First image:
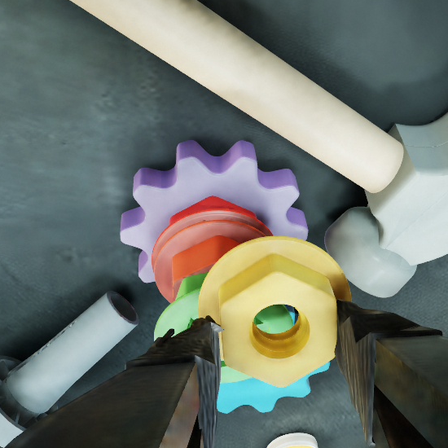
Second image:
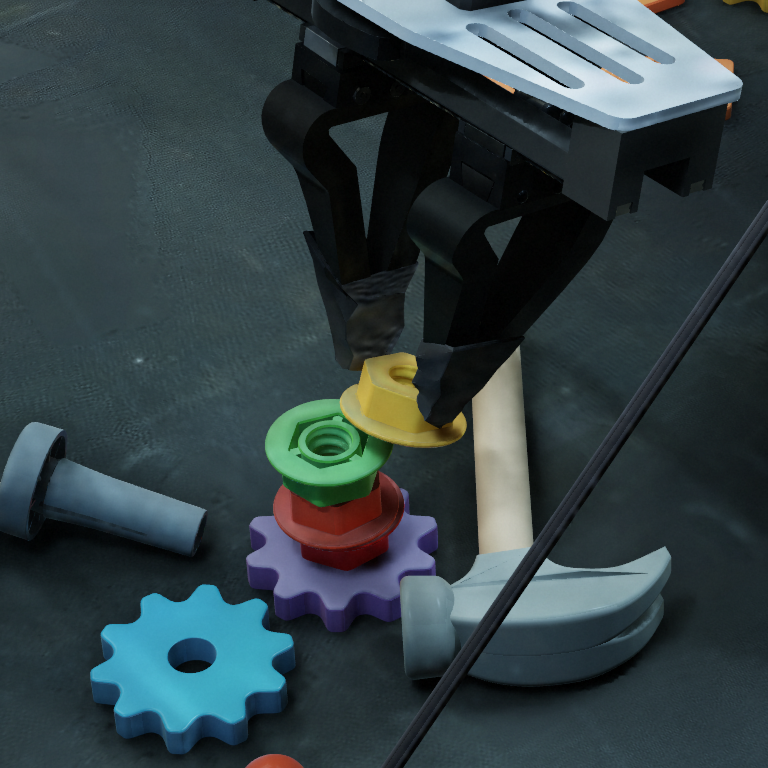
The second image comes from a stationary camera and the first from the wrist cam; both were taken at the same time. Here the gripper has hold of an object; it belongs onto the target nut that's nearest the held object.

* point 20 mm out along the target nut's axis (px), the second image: (325, 382)
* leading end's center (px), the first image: (274, 307)
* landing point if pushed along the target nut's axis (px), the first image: (271, 287)
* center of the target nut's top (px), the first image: (224, 339)
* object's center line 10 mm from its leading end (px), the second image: (410, 384)
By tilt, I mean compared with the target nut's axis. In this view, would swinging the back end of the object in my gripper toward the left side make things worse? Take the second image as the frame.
No
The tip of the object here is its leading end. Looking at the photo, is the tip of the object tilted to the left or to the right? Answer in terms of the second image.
To the left.
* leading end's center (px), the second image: (402, 416)
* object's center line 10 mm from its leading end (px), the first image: (278, 326)
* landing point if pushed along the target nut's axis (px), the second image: (403, 435)
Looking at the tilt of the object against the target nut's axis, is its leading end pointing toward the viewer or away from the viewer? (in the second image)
toward
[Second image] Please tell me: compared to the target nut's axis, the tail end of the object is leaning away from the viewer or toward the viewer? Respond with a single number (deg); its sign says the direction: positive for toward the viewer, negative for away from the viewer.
-13
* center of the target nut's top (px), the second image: (329, 439)
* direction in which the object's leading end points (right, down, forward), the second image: [-0.20, 0.87, 0.44]
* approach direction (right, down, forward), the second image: [0.04, 0.76, 0.65]
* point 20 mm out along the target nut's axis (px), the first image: (230, 404)
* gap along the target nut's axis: 6.6 mm
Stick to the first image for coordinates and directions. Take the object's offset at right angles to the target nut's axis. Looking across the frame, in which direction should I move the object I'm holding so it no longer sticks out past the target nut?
To the left.
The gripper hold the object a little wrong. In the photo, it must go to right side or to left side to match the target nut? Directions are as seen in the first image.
Left side
